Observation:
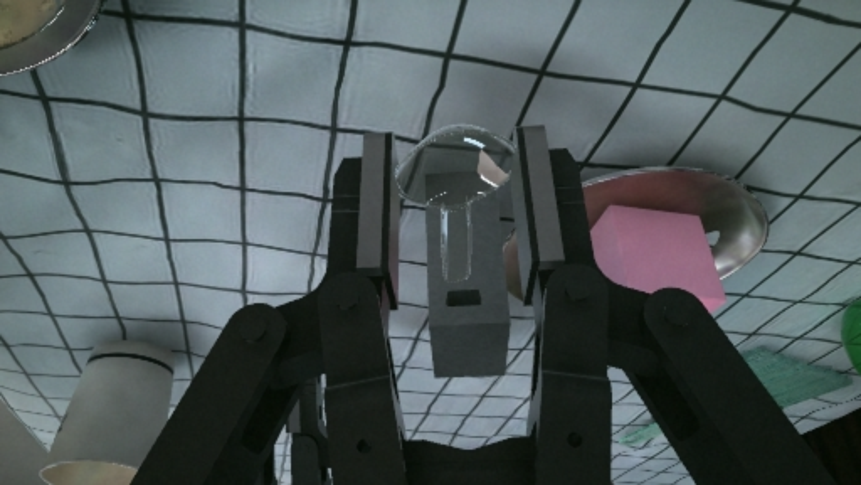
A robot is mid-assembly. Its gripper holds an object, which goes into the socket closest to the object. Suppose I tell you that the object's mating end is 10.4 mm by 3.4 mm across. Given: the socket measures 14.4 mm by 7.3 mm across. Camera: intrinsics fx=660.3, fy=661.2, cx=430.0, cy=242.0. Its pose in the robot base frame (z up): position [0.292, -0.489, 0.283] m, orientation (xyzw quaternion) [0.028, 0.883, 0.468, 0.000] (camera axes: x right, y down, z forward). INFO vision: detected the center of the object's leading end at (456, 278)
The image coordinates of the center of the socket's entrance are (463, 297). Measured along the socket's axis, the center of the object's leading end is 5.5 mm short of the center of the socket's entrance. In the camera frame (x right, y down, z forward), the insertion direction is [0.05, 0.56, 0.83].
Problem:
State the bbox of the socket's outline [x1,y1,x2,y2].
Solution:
[446, 289, 481, 306]

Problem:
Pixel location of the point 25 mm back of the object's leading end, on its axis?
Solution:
(456, 260)

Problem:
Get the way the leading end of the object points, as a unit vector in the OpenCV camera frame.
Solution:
[0.04, 0.32, 0.95]

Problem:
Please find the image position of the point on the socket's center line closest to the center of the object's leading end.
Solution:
(463, 291)

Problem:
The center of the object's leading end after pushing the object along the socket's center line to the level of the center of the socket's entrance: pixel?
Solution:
(456, 285)

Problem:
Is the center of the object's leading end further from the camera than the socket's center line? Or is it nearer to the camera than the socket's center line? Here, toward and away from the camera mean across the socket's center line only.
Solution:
further

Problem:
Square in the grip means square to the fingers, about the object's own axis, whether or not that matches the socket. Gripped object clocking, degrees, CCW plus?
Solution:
+8°

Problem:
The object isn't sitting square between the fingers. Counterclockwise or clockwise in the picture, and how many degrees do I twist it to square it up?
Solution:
Clockwise, 8°

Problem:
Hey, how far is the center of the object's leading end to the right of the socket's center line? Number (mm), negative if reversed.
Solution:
-2.6

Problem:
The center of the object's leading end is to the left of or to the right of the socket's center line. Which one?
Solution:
left

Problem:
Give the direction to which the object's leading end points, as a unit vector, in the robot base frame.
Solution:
[0.00, 0.96, -0.27]

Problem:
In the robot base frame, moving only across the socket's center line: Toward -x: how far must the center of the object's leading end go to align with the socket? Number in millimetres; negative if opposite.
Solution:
+2.5

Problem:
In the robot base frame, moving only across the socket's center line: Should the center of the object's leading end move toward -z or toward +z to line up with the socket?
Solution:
+z

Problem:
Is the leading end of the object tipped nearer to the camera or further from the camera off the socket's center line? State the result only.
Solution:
further
